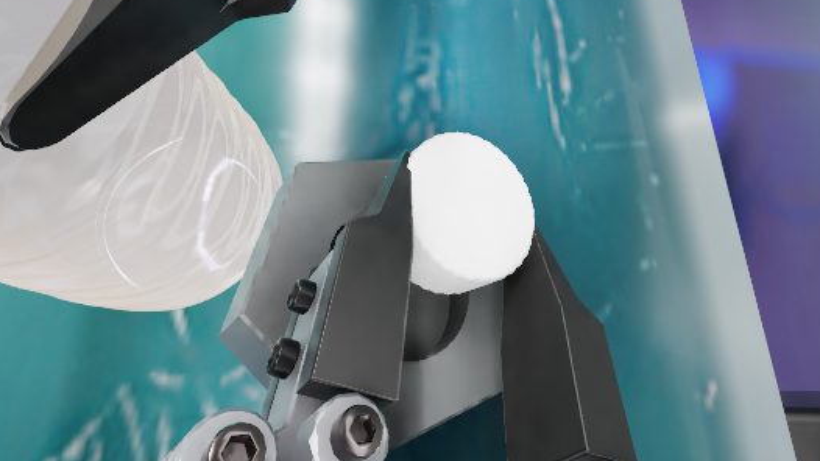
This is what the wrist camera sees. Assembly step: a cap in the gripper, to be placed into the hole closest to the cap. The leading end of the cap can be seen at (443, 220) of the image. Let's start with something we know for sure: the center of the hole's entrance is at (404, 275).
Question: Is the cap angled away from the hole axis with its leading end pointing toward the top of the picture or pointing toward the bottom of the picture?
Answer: up

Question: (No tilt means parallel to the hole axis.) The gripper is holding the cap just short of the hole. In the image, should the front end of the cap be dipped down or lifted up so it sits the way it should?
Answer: down

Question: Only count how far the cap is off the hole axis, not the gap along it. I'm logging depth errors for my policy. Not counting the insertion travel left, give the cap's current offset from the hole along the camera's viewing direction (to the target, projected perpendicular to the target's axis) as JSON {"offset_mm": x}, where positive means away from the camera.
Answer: {"offset_mm": 13}

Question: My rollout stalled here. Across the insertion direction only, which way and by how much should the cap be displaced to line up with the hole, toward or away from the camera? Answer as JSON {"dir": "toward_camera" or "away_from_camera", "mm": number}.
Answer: {"dir": "toward_camera", "mm": 13}

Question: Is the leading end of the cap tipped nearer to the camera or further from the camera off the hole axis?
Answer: further

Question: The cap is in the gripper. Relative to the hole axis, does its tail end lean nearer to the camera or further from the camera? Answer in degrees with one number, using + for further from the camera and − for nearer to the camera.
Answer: -7
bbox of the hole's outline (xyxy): [327, 202, 468, 361]
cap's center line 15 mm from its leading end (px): (475, 201)
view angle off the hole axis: 35 degrees
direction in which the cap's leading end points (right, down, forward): [-0.55, 0.42, 0.72]
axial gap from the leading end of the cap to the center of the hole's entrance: 8 mm
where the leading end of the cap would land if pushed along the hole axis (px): (425, 233)
